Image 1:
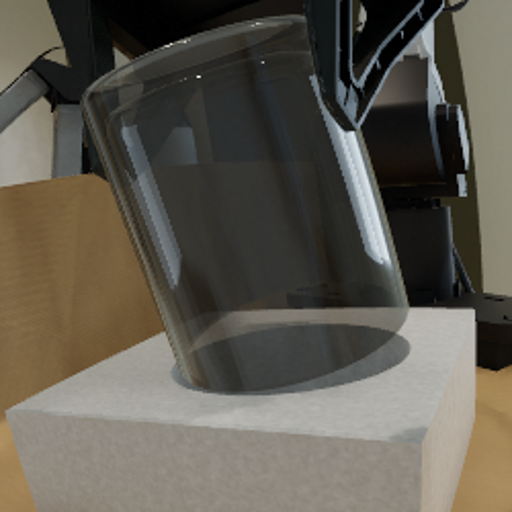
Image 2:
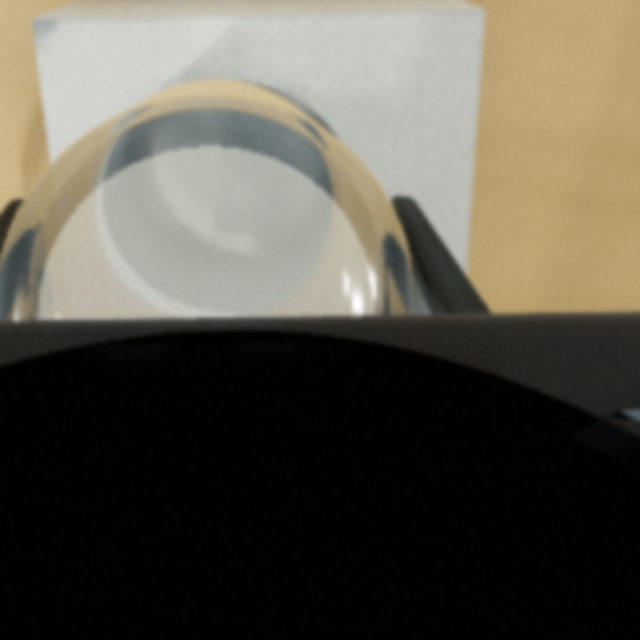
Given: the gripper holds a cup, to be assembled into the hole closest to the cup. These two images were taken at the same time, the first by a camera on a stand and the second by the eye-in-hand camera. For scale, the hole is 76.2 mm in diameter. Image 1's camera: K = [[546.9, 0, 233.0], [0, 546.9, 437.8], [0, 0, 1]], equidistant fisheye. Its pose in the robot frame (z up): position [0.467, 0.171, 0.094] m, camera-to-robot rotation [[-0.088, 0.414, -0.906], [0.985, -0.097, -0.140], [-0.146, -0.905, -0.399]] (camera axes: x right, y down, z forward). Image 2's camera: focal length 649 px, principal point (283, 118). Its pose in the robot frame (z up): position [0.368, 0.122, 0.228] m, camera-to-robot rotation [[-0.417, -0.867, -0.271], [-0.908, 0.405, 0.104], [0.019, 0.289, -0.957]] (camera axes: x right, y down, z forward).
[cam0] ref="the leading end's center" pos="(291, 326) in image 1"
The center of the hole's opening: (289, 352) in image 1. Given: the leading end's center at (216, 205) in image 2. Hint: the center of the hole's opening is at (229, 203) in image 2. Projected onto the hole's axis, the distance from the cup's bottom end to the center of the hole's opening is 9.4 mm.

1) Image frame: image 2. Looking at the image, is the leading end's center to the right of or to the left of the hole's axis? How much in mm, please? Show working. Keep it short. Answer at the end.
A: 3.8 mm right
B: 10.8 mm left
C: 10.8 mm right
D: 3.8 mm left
Leading end at (216, 205), hole at (229, 203)
Gap along the axis ≈ 9.4 mm
Pushed straight in, it lands at (218, 192)
Its miss has a component of 12.5 px left
Scale that way ≈ 3.33 px/mm
Offset = 12.5 / 3.33 = 3.8 mm
=> D
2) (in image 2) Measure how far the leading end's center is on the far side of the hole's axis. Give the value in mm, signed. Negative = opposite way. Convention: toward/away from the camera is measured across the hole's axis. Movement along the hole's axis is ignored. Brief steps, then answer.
Image 2: leading end at (216, 205), hole at (229, 203)
Image 1: leading end at (291, 326), hole at (289, 352)
Let g be the gap along the axis, d the offset away from image 2's camera, and s the offset to the right in image 2
s ≈ -3.8 mm
In image 2 it looks 1.2 mm out along the axis: 0.41 g + 0.91 d + 0.02 s = 1.2
In image 1 it looks 7.8 mm out along the axis: 0.96 g + 0.22 d + 0.16 s = 7.8
Solving: g = 9.4 mm, d = -2.8 mm
=> -2.8
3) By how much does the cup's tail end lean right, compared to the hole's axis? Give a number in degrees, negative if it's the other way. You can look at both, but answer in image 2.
2
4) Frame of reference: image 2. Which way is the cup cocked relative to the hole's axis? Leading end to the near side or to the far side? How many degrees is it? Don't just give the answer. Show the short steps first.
Leading end at (216, 205)
50 mm back along its center line: (213, 251)
If it were straight, that would be at (197, 303)
The difference has a component of 50.0 px to the near side
At about 4.19 px/mm, that's 50.0 / 4.19 = 11.9 mm
Its tail end leans asin(11.9 / 50) = 14° that way, so its leading end points to the far side
=> far side, 14 deg
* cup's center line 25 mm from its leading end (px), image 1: (266, 250)
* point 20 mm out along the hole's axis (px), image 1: (282, 290)
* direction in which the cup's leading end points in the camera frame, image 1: [0.32, 0.79, 0.53]
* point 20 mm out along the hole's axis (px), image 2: (225, 233)
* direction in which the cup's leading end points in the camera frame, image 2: [-0.09, -0.06, 0.99]
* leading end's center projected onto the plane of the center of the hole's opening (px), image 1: (294, 356)
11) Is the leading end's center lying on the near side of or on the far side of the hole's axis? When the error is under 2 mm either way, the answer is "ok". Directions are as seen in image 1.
near side
